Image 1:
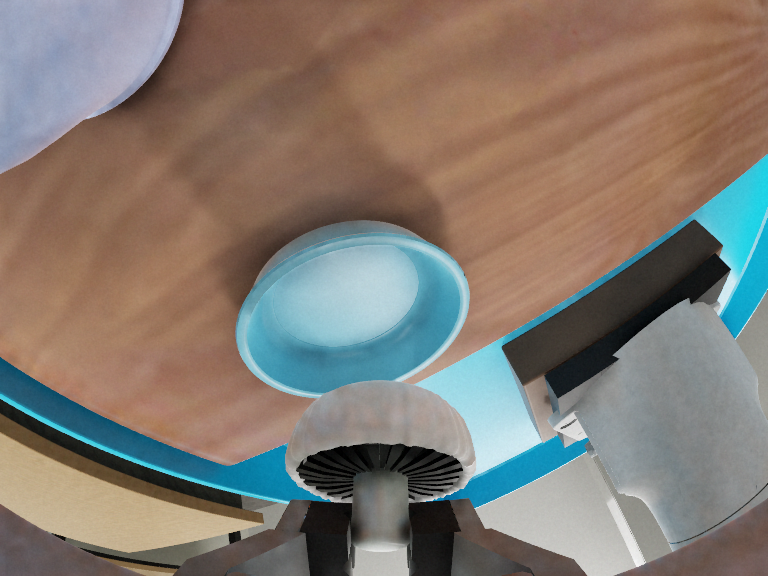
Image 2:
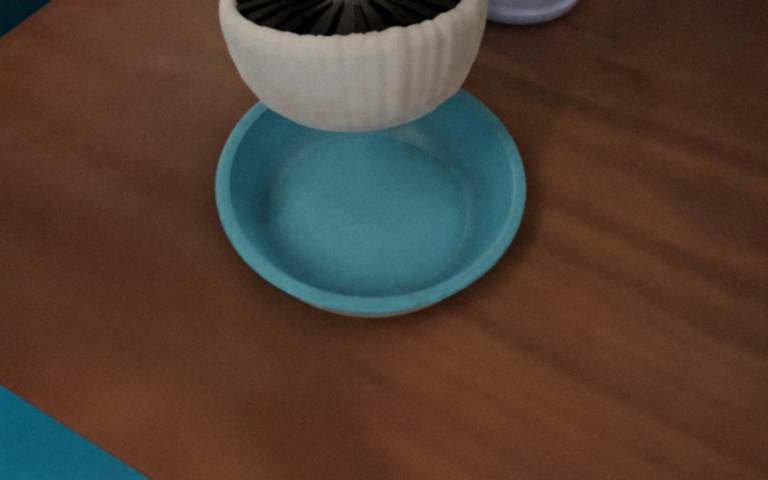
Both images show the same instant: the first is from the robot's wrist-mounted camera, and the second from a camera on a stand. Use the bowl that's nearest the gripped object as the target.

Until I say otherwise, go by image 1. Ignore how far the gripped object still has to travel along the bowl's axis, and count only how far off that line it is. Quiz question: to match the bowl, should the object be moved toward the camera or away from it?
Toward it
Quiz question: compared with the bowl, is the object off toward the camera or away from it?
Away from it
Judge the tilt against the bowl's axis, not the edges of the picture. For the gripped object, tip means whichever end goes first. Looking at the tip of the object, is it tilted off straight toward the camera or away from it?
Away
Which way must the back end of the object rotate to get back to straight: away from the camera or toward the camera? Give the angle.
Away from the camera, 8°
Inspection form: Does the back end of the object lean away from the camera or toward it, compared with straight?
The back end leans 8° toward the camera.
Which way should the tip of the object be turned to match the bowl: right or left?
Left
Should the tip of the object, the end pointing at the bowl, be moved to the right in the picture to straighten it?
No
